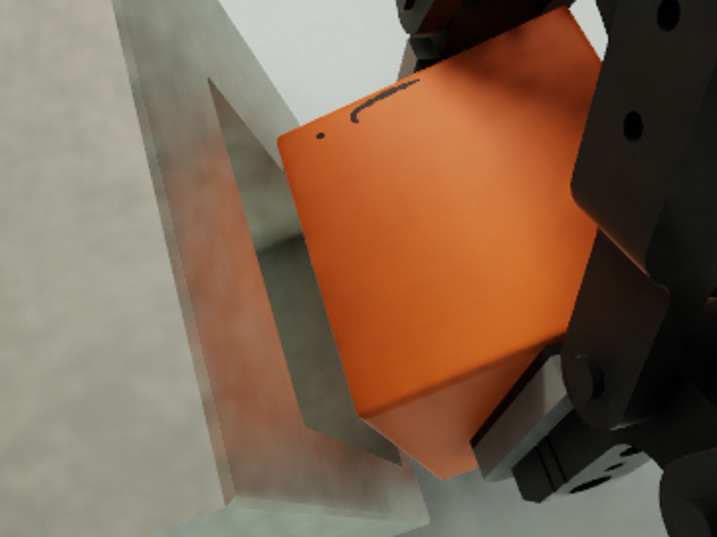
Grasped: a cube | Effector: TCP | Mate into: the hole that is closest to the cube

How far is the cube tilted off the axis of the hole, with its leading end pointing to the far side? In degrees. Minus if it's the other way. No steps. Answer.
1
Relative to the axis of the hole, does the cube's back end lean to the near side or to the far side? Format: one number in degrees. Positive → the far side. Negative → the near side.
-1
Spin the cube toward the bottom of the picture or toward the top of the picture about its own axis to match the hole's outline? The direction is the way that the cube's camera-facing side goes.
Down
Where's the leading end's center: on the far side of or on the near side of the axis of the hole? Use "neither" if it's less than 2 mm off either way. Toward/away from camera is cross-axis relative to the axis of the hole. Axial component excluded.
Far side
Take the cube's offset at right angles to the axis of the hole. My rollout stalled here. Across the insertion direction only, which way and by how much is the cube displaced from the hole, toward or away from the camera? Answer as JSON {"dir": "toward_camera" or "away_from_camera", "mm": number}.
{"dir": "away_from_camera", "mm": 14}
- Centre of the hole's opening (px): (316, 295)
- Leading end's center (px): (363, 323)
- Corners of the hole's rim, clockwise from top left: (205, 72), (324, 223), (403, 466), (303, 426)
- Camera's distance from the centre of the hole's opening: 11.2 cm
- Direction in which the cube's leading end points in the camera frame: [-0.92, 0.39, 0.11]
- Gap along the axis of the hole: 3 mm
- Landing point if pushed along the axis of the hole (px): (348, 329)
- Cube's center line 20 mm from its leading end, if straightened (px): (470, 281)
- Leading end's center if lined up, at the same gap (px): (333, 288)
